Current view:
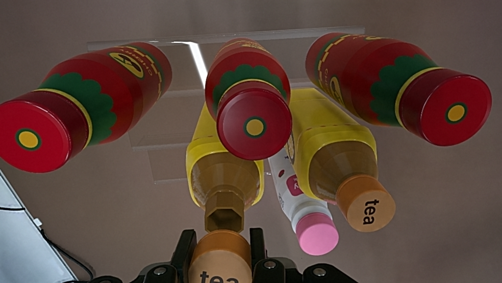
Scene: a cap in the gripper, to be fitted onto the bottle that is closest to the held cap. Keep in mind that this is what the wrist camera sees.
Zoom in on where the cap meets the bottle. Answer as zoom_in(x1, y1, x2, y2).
zoom_in(170, 173, 280, 283)
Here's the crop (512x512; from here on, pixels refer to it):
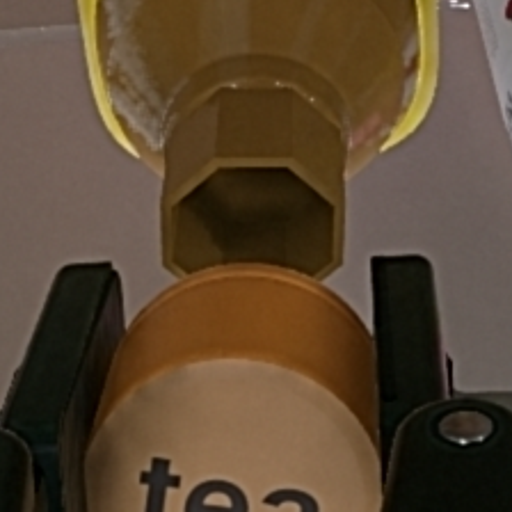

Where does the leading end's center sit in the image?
(248, 388)

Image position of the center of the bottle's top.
(252, 234)

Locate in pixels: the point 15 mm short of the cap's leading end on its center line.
(237, 467)

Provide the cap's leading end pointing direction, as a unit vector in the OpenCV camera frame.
[-0.01, -0.15, 0.99]

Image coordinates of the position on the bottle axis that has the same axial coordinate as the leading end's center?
(247, 387)

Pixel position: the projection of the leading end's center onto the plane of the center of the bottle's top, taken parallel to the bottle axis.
(254, 235)

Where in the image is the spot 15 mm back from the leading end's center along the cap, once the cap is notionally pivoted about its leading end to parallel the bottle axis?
(245, 497)

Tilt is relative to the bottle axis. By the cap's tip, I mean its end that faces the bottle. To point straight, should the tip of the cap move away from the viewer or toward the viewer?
toward

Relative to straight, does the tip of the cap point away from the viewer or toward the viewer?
away

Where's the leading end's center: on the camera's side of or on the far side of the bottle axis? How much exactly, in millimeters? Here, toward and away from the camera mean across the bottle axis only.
0 mm

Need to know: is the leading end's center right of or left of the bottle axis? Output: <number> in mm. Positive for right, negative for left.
0
